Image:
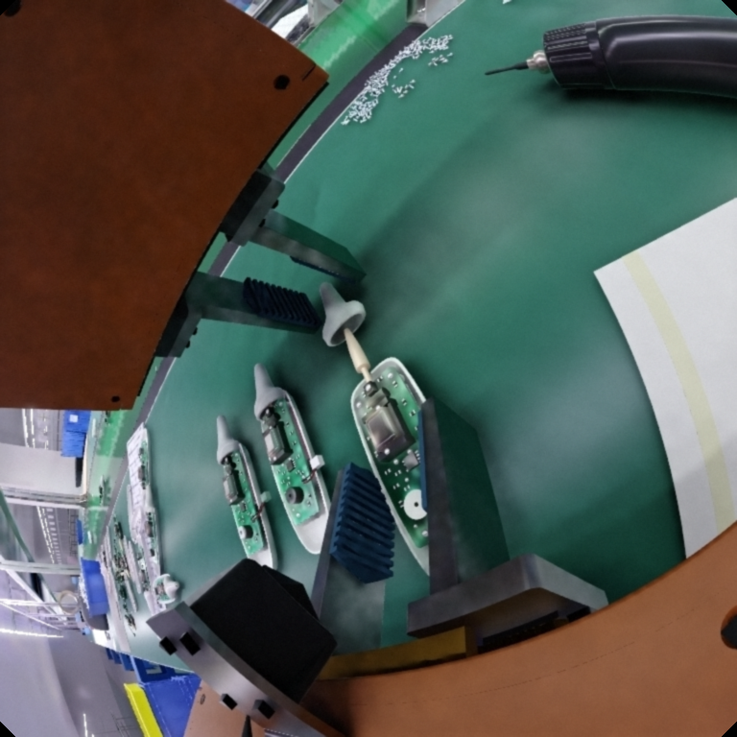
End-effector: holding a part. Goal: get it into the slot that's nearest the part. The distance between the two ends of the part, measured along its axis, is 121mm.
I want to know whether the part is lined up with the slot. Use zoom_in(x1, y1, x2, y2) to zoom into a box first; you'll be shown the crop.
zoom_in(280, 280, 380, 380)
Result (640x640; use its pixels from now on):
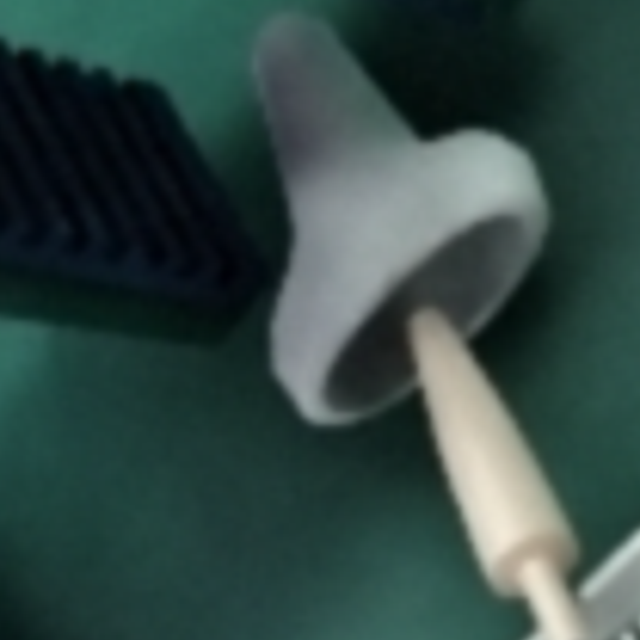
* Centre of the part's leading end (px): (425, 321)
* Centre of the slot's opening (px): (423, 315)
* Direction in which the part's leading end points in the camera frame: [-0.34, -0.74, 0.58]
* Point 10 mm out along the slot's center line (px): (471, 411)
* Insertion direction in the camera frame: [-0.38, -0.77, 0.51]
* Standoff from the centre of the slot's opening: 1.4 mm
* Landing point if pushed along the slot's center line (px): (418, 308)
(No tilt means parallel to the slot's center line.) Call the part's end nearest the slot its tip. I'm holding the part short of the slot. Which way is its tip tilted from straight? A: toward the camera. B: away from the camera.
B
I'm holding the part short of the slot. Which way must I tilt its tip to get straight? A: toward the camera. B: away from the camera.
A
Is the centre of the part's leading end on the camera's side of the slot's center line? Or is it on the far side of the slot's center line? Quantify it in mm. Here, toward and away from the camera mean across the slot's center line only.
Camera's side, 1.0 mm
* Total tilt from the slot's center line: 5 degrees
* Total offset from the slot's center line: 1.0 mm
